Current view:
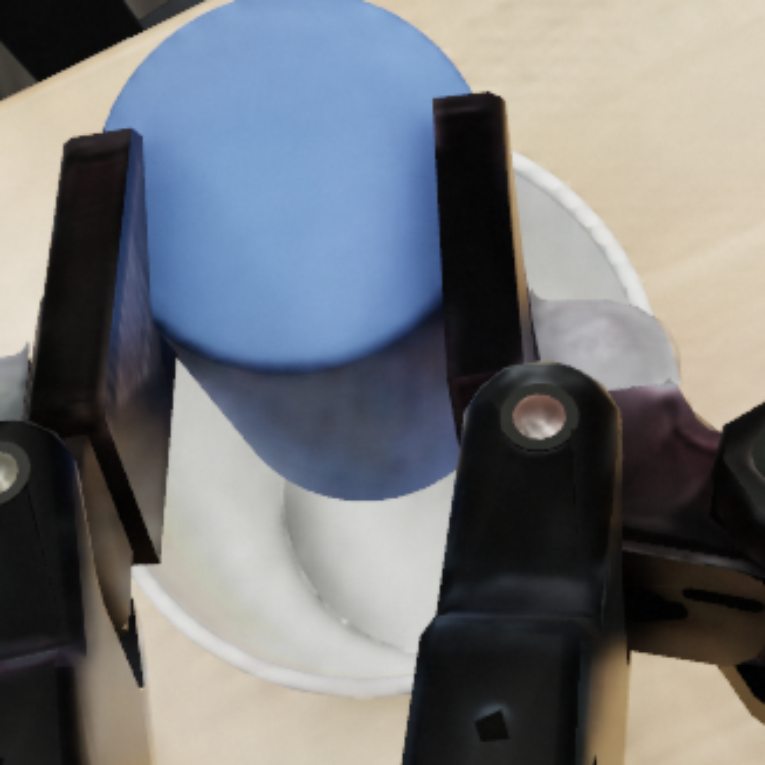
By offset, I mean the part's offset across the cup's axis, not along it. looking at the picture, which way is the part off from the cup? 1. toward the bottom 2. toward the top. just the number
2
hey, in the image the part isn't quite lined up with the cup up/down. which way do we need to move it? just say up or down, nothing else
down
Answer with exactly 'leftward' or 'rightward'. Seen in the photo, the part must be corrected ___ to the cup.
leftward
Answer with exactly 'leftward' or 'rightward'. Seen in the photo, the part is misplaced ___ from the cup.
rightward
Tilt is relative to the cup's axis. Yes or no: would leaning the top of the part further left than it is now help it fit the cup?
yes
